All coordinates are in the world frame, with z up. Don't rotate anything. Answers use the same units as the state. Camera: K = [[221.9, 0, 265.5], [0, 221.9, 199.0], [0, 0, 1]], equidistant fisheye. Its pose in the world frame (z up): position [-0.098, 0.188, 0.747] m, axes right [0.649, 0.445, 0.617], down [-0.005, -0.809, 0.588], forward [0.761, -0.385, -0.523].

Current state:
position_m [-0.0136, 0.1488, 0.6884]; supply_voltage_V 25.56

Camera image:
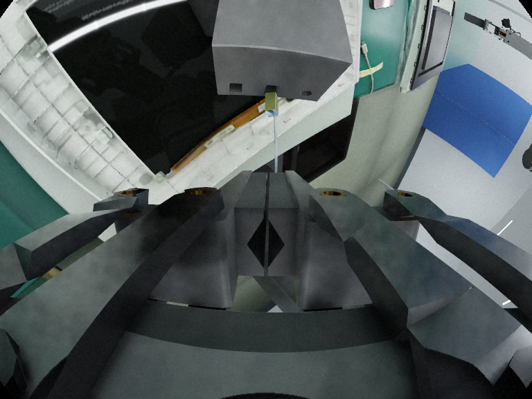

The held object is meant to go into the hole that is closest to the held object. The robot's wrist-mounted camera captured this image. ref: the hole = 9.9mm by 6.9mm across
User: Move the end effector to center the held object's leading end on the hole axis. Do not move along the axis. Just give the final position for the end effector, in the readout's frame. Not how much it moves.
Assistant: [-0.0183, 0.1509, 0.6913]
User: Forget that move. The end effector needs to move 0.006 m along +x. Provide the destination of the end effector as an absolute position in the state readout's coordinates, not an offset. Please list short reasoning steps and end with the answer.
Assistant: Now at [-0.0136, 0.1488, 0.6884]
Move by [0.0060, 0.0000, 0.0000]
x: -0.0136 + 0.0060 = -0.0076
y: 0.1488 + 0.0000 = 0.1488
z: 0.6884 + 0.0000 = 0.6884
Answer: [-0.0076, 0.1488, 0.6884]
